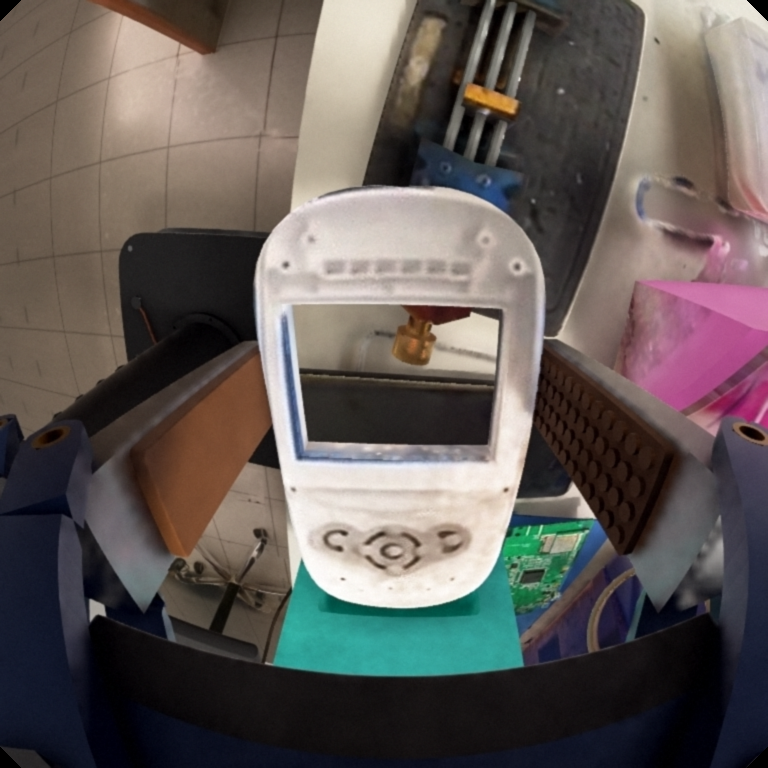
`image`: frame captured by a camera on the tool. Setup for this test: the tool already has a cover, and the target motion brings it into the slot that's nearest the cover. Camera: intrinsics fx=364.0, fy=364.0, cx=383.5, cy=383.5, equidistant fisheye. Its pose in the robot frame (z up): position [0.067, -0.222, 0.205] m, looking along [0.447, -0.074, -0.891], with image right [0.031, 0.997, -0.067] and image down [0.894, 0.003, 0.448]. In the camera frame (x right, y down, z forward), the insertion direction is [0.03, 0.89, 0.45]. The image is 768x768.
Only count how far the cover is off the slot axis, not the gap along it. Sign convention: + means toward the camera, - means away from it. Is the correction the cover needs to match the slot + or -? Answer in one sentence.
The correction is -.

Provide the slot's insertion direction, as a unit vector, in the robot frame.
[1.00, 0.00, 0.00]

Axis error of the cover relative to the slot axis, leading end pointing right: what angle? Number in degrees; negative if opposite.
-1

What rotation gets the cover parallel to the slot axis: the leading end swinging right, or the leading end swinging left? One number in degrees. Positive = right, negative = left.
1

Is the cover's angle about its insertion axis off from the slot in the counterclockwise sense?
Yes.

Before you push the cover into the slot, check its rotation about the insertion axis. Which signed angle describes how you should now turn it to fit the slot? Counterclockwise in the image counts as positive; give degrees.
-2°

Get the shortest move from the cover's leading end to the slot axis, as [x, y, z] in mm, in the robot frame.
[0.0, -0.6, -7.4]

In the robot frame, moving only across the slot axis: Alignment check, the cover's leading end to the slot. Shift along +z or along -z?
-z

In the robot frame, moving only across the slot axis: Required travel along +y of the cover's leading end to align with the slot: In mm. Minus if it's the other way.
-0.6

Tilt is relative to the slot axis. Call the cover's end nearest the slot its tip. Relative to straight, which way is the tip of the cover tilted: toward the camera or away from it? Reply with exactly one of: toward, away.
toward

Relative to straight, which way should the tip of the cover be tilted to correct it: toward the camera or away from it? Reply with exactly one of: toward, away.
away
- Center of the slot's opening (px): (399, 604)
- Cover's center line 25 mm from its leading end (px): (400, 555)
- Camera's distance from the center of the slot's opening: 16.0 cm
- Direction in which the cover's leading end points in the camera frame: [0.01, 0.94, 0.34]
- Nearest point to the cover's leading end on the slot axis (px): (399, 583)
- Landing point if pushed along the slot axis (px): (399, 618)
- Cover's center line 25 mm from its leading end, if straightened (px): (399, 562)
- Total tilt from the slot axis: 7 degrees
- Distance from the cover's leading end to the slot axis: 7.4 mm
